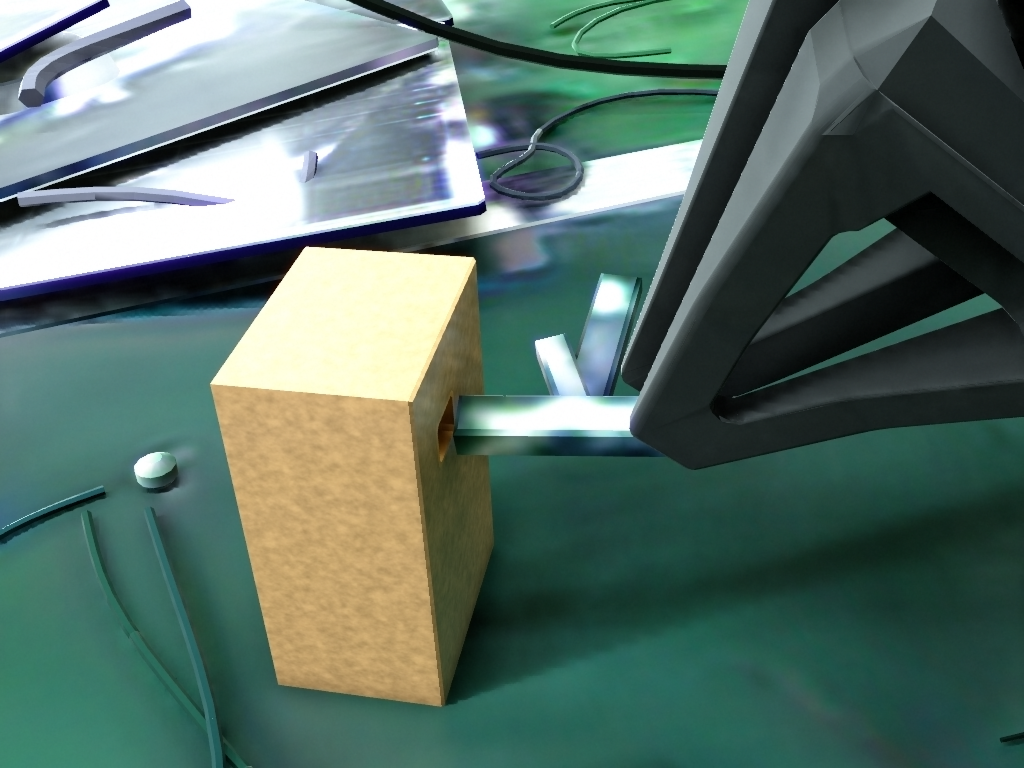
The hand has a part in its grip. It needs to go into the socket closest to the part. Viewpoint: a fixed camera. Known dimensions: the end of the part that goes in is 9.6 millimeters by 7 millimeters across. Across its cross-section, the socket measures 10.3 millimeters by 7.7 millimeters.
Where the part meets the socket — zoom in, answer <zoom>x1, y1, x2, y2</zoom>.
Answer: <zoom>350, 310, 610, 570</zoom>
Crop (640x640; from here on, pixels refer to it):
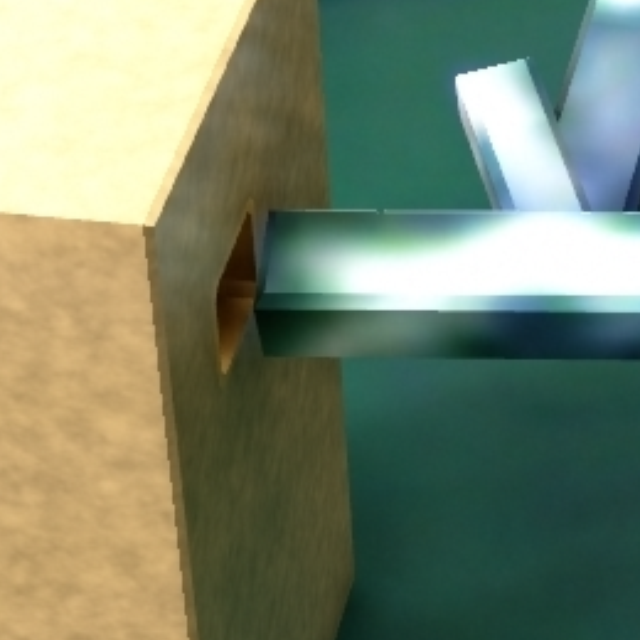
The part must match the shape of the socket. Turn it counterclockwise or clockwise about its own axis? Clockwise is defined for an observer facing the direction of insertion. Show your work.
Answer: Across its leading end, its midline runs from x=251, y=332 to x=274, y=233
Matched to the socket, that would run from x=249, y=321 to x=275, y=244
So it's rolled about 14° counterclockwise
Final answer: clockwise
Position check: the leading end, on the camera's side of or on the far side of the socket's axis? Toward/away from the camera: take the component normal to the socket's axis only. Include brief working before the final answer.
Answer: Leading end at x=263, y=282, socket at x=236, y=292
Gap along the axis ≈ 0.7 mm
Pushed straight in, it lands at x=254, y=281
Its miss has a component of 16.2 px away from the camera
Scale that way ≈ 3.26 px/mm
Offset = 16.2 / 3.26 = 5.0 mm
Final answer: far side
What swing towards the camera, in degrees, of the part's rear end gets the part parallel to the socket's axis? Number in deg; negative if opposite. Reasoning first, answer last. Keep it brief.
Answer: Leading end at x=263, y=282
20 mm back along its center line: x=542, y=296
If it were straight, that would be at x=541, y=307
The difference has a component of 0.2 px away from the camera
At about 1.86 px/mm, that's 0.2 / 1.86 = 0.1 mm
Its rear end leans asin(0.1 / 20) = 0° that way
Final answer: 0
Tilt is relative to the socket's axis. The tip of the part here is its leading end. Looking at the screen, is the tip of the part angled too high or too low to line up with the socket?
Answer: Too low
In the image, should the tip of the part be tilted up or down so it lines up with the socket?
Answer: up
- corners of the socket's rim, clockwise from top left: x=250, y=204, x=257, y=292, x=223, y=381, x=214, y=292
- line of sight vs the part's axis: 77 degrees
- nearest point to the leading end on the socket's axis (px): x=246, y=293
